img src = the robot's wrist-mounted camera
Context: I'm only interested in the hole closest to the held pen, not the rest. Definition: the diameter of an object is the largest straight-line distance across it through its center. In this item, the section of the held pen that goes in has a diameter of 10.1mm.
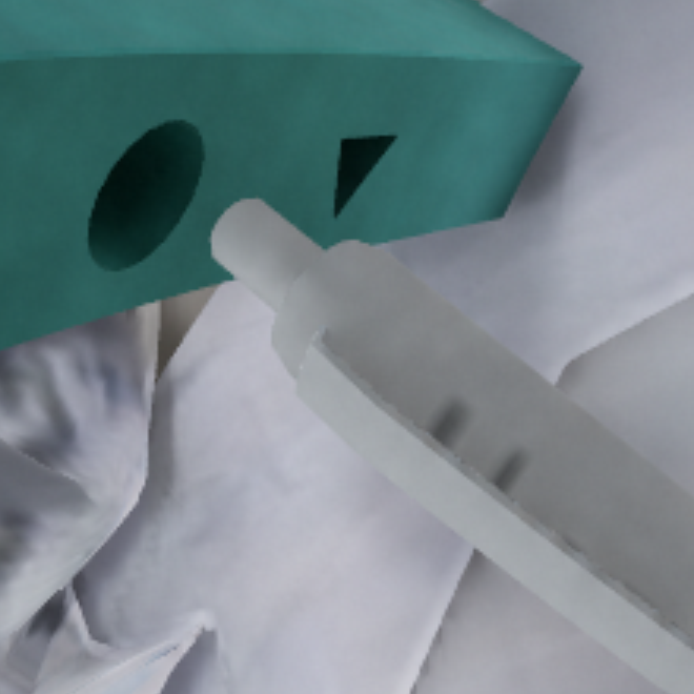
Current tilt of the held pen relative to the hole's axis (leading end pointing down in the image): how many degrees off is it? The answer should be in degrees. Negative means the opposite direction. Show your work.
Leading end at (231, 224)
30 mm back along its center line: (546, 479)
If it were straight, that would be at (568, 442)
The difference has a component of 43.6 px down in the image
At about 15.86 px/mm, that's 43.6 / 15.86 = 2.7 mm
Its back end leans asin(2.7 / 30) = 5° that way, so its leading end points up in the image
So: -5
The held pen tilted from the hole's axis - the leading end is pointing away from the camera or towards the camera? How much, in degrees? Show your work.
If it were straight, the held pen would be seen about 59° from end-on
It's seen about 61° from end-on
Its back end leans 61 - 59 = 2° away from the camera, so its leading end points towards the camera
So: 2 degrees towards
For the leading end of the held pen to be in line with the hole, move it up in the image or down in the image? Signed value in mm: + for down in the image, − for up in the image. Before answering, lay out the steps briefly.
Leading end at (231, 224), hole at (147, 196)
Gap along the axis ≈ 8.1 mm
Pushed straight in, it lands at (156, 174)
Its miss has a component of 23.1 px up in the image
Scale that way ≈ 14.64 px/mm
Offset = 23.1 / 14.64 = 1.6 mm
So: 1.6
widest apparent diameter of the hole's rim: 169 px
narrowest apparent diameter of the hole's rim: 84 px
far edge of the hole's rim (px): (181, 218)
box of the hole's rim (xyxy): [87, 120, 203, 271]
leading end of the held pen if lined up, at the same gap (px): (222, 246)
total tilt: 5 degrees
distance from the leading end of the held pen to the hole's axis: 1.7 mm
